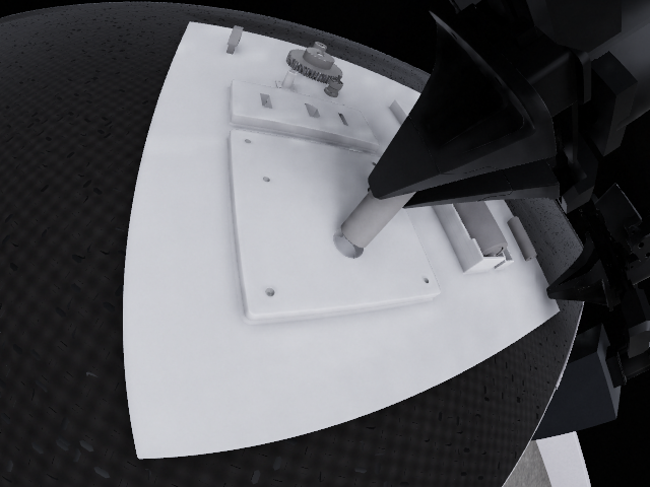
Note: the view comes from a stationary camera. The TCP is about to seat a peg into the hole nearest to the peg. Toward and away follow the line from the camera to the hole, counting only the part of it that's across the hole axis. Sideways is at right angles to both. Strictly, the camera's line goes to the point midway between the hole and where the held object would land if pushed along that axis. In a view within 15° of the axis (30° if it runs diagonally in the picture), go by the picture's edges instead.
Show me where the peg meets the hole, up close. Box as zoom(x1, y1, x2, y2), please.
zoom(290, 170, 400, 280)
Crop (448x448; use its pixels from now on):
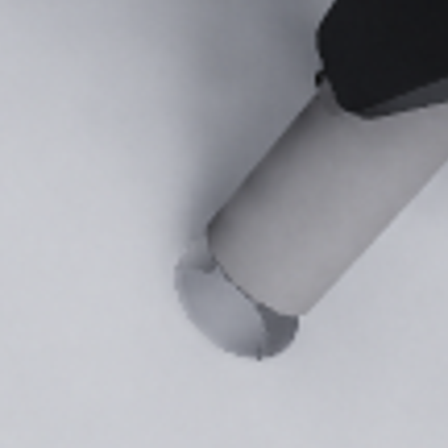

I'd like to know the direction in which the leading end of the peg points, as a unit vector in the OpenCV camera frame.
[-0.55, 0.67, 0.50]

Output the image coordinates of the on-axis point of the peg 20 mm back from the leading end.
(363, 147)

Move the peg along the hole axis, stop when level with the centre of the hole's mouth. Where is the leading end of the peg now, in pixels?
(235, 292)

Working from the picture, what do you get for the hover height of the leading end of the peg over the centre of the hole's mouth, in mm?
5.4 mm

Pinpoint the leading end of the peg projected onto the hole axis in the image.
(260, 272)

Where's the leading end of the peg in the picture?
(257, 268)

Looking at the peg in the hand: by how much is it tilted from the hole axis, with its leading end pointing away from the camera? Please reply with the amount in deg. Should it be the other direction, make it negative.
-17.4

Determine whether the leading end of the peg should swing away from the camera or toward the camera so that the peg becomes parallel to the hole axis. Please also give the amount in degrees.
away, 17.4°

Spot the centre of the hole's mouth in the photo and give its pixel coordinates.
(238, 296)
